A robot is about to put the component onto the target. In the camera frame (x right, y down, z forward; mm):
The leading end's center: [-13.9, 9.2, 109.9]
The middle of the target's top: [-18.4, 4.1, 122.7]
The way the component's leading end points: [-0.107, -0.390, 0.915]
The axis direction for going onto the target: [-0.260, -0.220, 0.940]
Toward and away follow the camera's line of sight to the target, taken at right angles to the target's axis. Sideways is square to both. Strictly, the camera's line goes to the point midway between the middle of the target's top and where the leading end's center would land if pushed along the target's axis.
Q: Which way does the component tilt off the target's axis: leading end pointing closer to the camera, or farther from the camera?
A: Closer

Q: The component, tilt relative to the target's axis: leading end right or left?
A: Right

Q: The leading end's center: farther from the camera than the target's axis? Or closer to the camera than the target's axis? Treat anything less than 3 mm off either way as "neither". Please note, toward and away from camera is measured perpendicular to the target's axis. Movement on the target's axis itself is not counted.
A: neither
